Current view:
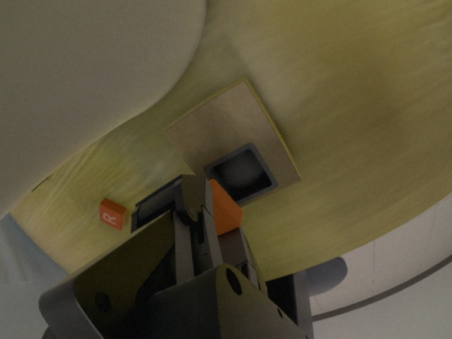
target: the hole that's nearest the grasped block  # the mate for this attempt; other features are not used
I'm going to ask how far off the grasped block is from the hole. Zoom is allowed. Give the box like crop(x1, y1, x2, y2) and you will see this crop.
crop(120, 110, 290, 280)
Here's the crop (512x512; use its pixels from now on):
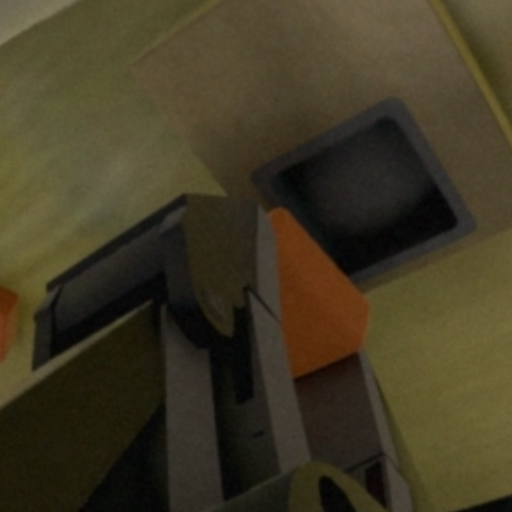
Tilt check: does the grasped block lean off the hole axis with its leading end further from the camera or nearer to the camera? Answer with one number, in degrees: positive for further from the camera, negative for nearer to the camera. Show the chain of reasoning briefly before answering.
If it were straight, the grasped block would be seen about 41° from end-on
It's seen about 41° from end-on
Its rear end leans 41 - 41 = 0°
Final answer: 0
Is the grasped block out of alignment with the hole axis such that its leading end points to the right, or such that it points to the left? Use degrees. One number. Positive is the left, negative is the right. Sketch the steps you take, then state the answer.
Leading end at (277, 285)
10 mm back along its center line: (265, 314)
If it were straight, that would be at (269, 316)
The difference has a component of 4.8 px to the left
At about 4.85 px/mm, that's 4.8 / 4.85 = 1.0 mm
Its rear end leans asin(1.0 / 10) = 6° that way, so its leading end points to the right
Final answer: -6
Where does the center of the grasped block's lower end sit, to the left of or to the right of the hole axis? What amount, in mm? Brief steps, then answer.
Leading end at (277, 285), hole at (364, 202)
Gap along the axis ≈ 20.2 mm
Pushed straight in, it lands at (289, 232)
Its miss has a component of 69.1 px to the left
Scale that way ≈ 4.2 px/mm
Offset = 69.1 / 4.2 = 16.5 mm
Final answer: left, 16.5 mm
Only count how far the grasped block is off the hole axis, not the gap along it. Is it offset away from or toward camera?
Away
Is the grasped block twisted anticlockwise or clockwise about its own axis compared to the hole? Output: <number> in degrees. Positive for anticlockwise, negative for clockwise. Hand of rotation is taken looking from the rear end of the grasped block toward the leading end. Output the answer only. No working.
7
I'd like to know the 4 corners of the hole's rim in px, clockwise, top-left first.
(265, 179), (391, 112), (461, 225), (341, 278)
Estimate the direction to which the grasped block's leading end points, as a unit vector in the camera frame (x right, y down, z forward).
[0.20, -0.47, 0.86]
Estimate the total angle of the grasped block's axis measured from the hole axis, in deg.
6°
